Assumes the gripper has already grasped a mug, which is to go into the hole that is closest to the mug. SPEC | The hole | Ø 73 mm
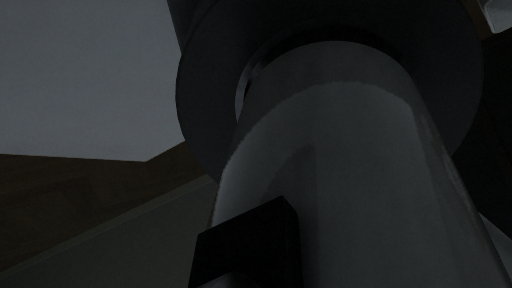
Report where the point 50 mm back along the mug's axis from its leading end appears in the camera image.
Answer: [336, 211]
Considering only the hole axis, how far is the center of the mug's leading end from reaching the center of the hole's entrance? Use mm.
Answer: 18.3 mm
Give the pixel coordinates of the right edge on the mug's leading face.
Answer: [421, 103]
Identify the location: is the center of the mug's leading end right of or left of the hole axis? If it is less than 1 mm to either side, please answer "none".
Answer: none
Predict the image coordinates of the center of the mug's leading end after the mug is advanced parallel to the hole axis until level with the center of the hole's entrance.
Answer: [324, 98]
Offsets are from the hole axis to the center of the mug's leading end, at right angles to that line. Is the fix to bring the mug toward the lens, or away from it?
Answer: Away from the lens, 4.0 mm.
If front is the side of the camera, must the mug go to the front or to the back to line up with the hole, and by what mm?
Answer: To the back, 4.0 mm.
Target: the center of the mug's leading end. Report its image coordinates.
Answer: [329, 121]
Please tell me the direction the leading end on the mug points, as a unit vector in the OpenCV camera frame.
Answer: [0.08, -0.61, 0.79]
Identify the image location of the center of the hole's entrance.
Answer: [327, 106]
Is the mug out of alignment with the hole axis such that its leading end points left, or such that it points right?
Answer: Right
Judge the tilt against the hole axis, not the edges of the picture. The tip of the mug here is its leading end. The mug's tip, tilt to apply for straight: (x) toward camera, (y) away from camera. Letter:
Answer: y
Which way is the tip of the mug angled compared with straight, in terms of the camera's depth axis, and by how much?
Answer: Toward the camera, 2°
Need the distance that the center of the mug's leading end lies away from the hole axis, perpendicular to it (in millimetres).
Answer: 4.1 mm
